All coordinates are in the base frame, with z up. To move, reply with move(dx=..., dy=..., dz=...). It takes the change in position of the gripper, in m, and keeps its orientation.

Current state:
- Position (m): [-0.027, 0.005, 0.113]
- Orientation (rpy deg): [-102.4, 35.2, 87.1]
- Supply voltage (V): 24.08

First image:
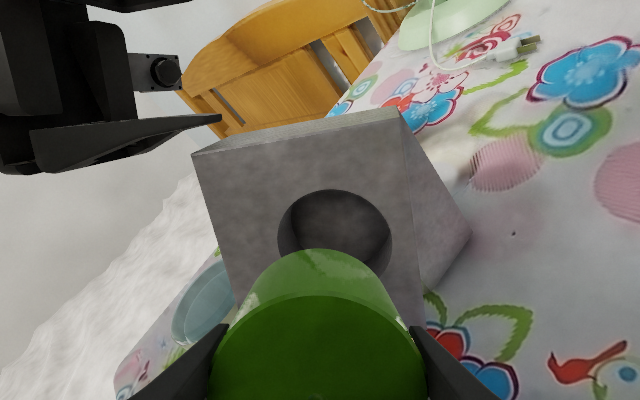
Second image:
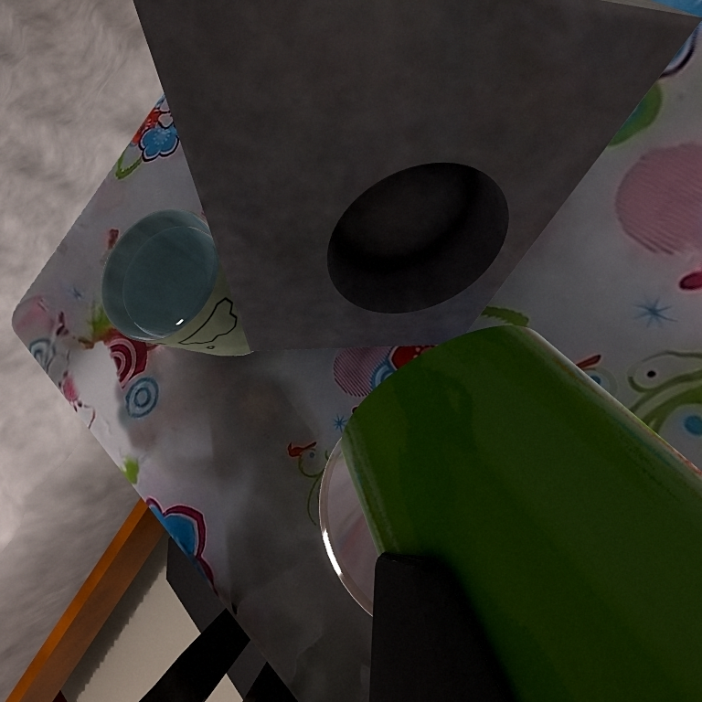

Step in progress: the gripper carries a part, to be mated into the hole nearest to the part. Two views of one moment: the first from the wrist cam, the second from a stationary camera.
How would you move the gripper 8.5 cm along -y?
move(dx=0.000, dy=-0.085, dz=0.000)
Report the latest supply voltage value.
24.08 V
